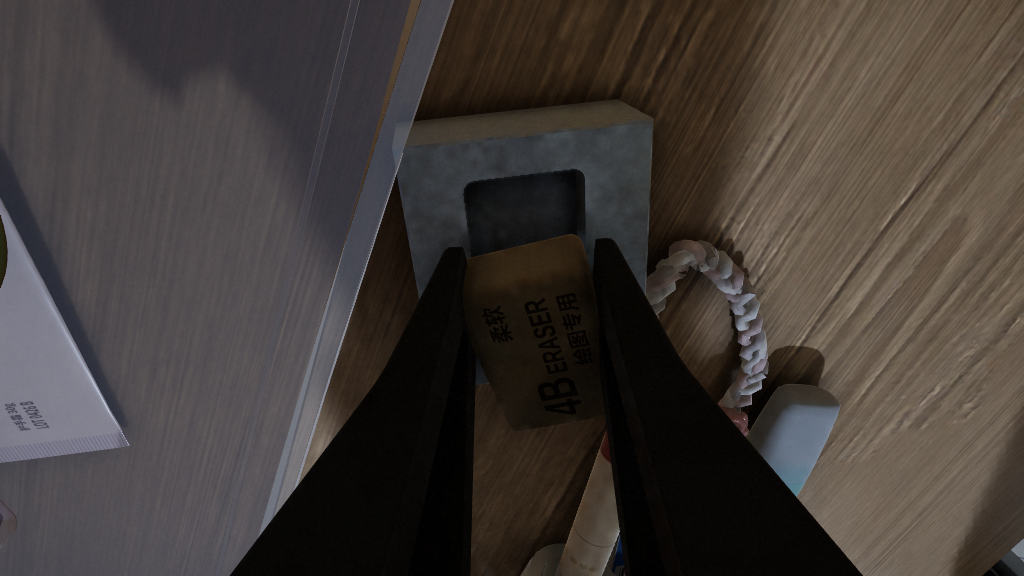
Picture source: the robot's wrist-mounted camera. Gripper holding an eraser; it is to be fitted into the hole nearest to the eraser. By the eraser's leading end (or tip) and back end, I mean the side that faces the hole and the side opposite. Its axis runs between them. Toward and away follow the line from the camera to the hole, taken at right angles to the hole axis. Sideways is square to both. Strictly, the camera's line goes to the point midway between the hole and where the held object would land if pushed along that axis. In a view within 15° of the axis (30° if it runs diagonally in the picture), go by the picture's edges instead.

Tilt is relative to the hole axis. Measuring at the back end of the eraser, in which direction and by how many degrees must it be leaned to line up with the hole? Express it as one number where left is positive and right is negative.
-12.1°
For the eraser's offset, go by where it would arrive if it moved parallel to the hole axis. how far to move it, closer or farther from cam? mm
closer, 7.5 mm
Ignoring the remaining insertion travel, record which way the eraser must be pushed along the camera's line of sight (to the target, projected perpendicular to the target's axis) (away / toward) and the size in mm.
Toward, 7.5 mm
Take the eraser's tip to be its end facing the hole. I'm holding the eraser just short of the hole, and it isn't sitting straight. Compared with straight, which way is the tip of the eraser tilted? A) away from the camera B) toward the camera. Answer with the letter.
B
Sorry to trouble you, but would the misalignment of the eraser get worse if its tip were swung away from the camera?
No
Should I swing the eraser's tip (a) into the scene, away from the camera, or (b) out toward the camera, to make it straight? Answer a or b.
a
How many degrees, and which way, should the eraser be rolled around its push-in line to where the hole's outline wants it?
12.6° clockwise.
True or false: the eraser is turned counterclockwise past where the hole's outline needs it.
True
